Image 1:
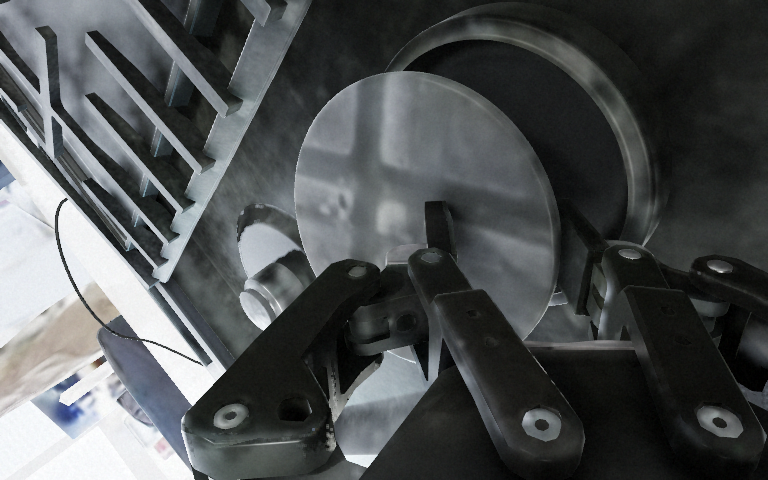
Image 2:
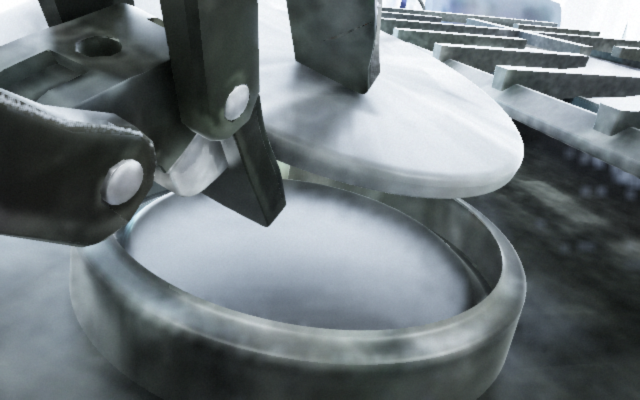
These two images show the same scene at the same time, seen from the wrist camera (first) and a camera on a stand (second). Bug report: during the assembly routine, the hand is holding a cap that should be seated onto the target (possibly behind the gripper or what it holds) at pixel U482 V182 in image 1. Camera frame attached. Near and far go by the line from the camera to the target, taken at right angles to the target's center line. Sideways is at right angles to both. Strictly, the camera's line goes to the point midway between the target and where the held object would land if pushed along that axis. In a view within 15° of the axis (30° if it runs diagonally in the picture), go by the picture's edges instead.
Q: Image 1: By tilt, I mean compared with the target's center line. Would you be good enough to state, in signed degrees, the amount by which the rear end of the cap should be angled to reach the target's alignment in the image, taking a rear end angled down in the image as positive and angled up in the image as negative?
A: +6°
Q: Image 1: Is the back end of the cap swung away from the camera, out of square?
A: No
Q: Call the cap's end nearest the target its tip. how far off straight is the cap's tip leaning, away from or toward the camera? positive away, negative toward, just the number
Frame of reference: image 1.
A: +12°
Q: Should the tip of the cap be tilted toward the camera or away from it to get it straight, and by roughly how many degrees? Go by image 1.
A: Toward the camera, 12°
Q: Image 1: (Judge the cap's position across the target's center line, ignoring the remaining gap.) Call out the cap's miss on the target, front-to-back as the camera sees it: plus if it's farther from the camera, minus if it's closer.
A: +10.8 mm
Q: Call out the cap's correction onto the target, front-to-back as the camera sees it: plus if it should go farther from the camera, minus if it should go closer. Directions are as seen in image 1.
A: -10.8 mm
